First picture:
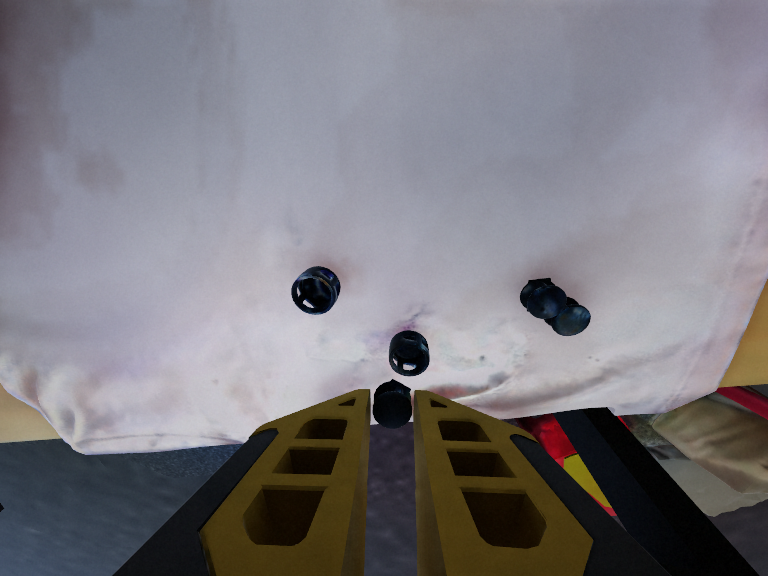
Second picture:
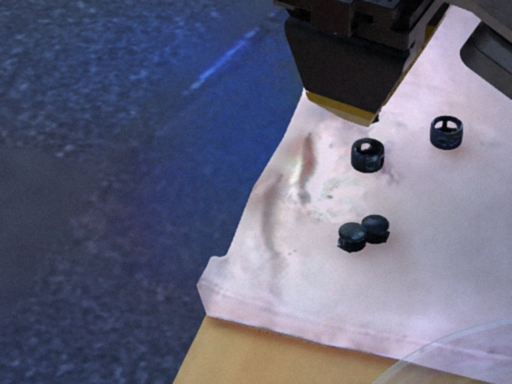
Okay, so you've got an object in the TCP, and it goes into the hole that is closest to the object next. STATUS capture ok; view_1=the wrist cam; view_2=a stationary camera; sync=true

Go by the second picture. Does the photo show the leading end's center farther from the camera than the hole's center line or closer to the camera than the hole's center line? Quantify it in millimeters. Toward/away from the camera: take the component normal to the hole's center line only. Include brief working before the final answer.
The second picture: leading end at (365, 114), hole at (368, 147)
The first picture: leading end at (392, 397), hole at (409, 361)
Let g be the gap along the axis, d the offset away from the second picture's camera, and s the offset to the right in the second picture
s ≈ -2.3 mm
In the second picture it looks 15.7 mm out along the axis: 0.8 g + 0.6 d = 15.7
In the first picture it looks -6.4 mm across the axis (right is positive): -0.95 d - 0.31 s = -6.4
Solving: g = 14.0 mm, d = 7.5 mm
=> Farther, 7.5 mm
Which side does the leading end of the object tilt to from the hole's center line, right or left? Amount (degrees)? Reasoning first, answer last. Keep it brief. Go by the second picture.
Leading end at (365, 114)
10 mm back along its center line: (370, 100)
If it were straight, that would be at (366, 98)
The difference has a component of 4.0 px right
At about 2.07 px/mm, that's 4.0 / 2.07 = 1.9 mm
Its back end leans asin(1.9 / 10) = 11° that way, so its leading end points left
=> Left, 11°
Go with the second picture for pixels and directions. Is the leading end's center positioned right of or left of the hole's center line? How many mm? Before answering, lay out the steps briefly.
Leading end at (365, 114), hole at (368, 147)
Gap along the axis ≈ 14.0 mm
Pushed straight in, it lands at (363, 137)
Its miss has a component of 4.8 px left
Scale that way ≈ 2.03 px/mm
Offset = 4.8 / 2.03 = 2.4 mm
=> Left, 2.4 mm
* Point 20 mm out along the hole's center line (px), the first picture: (410, 401)
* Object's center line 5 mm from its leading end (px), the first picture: (392, 406)
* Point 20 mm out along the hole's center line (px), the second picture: (370, 114)
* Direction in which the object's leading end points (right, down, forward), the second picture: [-0.19, 0.67, 0.71]
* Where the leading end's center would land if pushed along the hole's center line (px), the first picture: (393, 370)
